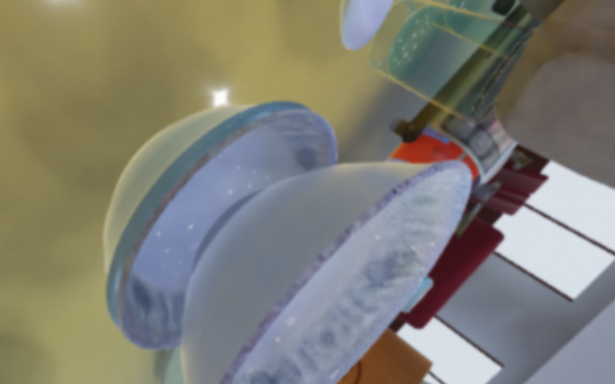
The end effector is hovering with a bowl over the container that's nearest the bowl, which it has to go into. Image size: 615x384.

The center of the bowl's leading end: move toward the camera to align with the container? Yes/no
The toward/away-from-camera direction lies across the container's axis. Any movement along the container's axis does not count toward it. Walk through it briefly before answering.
Leading end at (245, 247), container at (244, 246)
Gap along the axis ≈ 5.9 mm
Pushed straight in, it lands at (235, 238)
Its miss has a component of 12.3 px toward the camera
Scale that way ≈ 1.1 px/mm
Offset = 12.3 / 1.1 = 11.2 mm
Answer: no
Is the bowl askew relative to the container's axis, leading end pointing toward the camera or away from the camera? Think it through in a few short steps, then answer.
If it were straight, the bowl would be seen about 65° from end-on
It's seen about 59° from end-on
Its rear end leans 65 - 59 = 6° toward the camera, so its leading end points away from the camera
Answer: away
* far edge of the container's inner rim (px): (276, 274)
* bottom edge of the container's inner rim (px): (156, 347)
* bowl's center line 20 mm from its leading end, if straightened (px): (284, 280)
